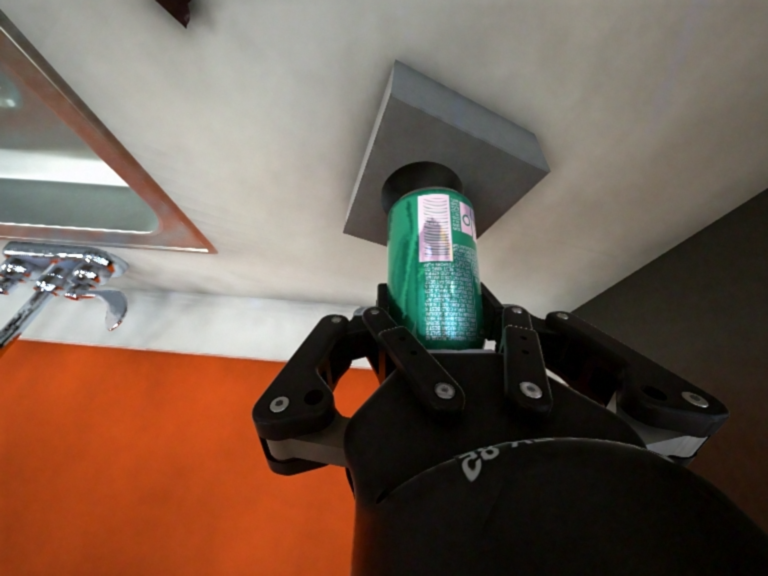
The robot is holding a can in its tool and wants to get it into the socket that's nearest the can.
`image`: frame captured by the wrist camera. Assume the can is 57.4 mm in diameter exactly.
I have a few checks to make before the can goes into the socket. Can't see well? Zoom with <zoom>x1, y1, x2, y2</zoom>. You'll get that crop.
<zoom>330, 50, 660, 380</zoom>
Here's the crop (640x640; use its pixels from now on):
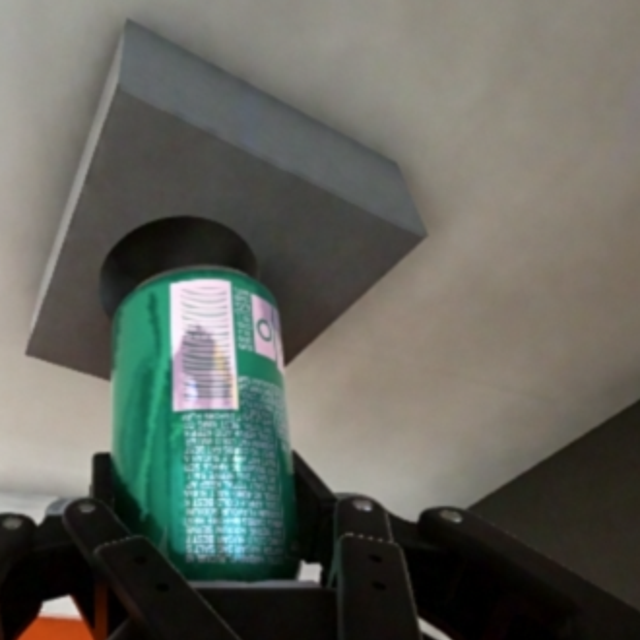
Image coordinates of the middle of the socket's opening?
(176,291)
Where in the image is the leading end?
(192,307)
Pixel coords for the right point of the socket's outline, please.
(258,285)
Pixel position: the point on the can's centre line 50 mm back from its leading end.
(197,439)
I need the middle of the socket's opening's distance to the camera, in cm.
18.8 cm
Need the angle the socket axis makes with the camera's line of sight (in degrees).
40 degrees
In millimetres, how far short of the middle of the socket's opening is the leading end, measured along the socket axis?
8 mm
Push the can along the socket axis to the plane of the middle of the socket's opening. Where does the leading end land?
(191,291)
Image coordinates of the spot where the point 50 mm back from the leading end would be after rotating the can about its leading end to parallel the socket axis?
(194,420)
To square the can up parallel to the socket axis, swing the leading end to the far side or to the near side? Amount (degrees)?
Far side, 16 degrees
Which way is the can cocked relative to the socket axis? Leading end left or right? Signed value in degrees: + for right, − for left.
-1
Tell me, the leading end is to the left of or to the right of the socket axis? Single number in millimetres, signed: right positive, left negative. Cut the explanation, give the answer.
+5
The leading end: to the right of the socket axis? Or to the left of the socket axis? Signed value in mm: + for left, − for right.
-5
